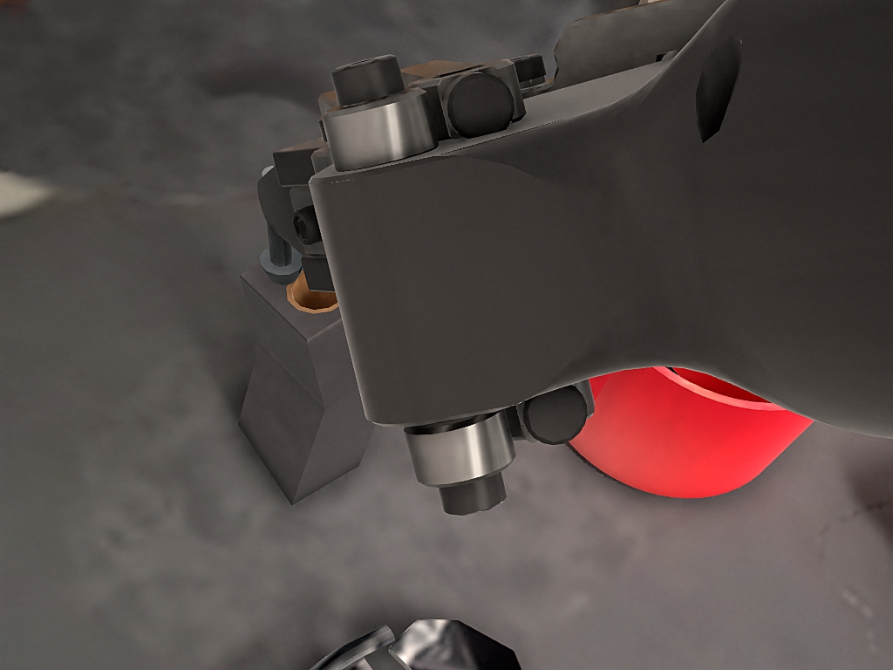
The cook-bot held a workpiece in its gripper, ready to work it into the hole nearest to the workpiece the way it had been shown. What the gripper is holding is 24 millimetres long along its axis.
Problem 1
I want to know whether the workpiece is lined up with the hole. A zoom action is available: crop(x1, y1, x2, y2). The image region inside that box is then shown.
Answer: crop(210, 220, 410, 420)
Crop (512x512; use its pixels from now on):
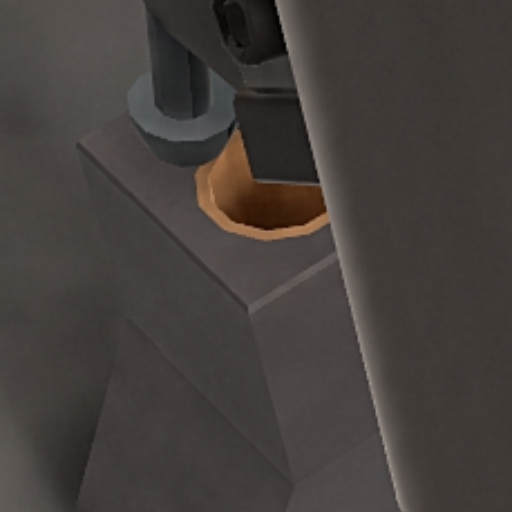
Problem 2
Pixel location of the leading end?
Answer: (187, 143)
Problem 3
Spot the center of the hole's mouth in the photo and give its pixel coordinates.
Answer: (279, 177)
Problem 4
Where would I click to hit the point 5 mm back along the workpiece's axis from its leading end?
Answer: (182, 88)
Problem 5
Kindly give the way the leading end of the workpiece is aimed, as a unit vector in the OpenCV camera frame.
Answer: [0.00, 0.69, 0.73]
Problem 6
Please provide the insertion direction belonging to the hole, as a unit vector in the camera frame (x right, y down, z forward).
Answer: [0.12, 0.67, 0.73]
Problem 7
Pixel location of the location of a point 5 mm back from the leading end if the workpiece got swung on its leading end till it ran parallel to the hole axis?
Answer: (172, 89)
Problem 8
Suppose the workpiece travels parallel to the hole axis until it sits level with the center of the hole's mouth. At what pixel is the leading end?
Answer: (204, 207)
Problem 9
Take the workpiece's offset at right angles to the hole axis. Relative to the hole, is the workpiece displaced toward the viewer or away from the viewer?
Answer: Toward the viewer
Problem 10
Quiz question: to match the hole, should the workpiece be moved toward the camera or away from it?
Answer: Away from it
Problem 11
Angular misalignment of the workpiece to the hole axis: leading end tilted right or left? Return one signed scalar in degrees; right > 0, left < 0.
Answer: -7
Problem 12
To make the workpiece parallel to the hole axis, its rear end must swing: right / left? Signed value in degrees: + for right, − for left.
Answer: -7
